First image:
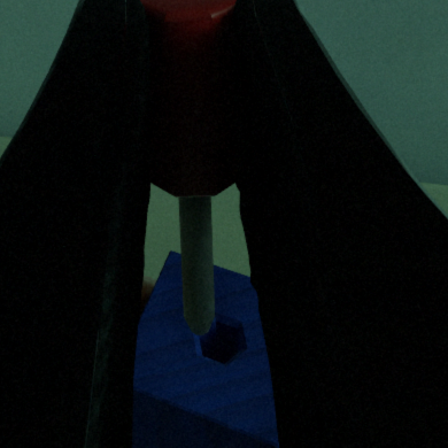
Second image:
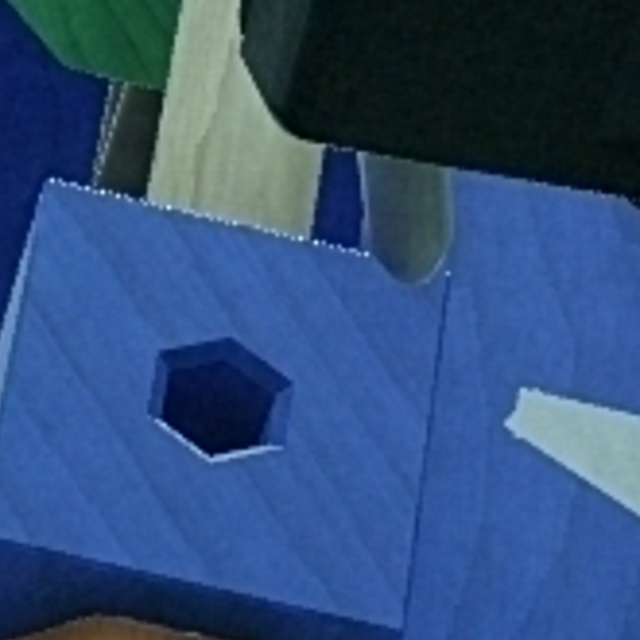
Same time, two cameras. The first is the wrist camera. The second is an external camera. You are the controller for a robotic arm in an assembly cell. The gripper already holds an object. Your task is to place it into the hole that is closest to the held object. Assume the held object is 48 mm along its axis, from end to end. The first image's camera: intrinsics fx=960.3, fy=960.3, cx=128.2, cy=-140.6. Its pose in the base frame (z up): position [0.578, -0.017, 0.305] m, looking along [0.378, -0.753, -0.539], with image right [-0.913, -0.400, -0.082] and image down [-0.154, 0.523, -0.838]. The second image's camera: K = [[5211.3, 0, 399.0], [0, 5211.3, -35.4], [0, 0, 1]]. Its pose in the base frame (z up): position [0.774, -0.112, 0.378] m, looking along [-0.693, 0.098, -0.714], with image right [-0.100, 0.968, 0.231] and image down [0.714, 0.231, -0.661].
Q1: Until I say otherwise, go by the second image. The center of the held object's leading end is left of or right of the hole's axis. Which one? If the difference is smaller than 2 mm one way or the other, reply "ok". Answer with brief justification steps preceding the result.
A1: Lower end at [413, 270], hole at [220, 398]
Gap along the axis ≈ 13.0 mm
Pushed straight in, it lands at [354, 427]
Its miss has a component of 136.2 px right
Scale that way ≈ 19.62 px/mm
Offset = 136.2 / 19.62 = 6.9 mm
Answer: right
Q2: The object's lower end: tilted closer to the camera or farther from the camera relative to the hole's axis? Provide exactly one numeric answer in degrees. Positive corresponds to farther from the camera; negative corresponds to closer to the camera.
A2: 8
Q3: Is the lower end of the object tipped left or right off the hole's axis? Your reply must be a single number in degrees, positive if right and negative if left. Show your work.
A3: Lower end at [413, 270]
10 mm back along its center line: [402, 147]
If it were straight, that would be at [462, 141]
The difference has a component of 54.1 px left
At about 20.91 px/mm, that's 54.1 / 20.91 = 2.6 mm
Its top leans asin(2.6 / 10) = 15° that way, so its lower end points right
Answer: 15
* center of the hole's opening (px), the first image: [220, 338]
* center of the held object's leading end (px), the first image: [199, 330]
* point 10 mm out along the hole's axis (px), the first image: [217, 297]
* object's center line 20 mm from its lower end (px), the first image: [194, 197]
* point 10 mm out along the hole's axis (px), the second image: [262, 276]
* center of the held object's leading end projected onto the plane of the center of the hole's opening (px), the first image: [203, 384]
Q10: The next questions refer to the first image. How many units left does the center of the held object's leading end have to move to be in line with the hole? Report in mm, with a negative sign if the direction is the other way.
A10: -2.7
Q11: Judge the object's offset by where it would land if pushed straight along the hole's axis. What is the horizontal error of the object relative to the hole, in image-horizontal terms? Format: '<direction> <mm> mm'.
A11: left 2.7 mm
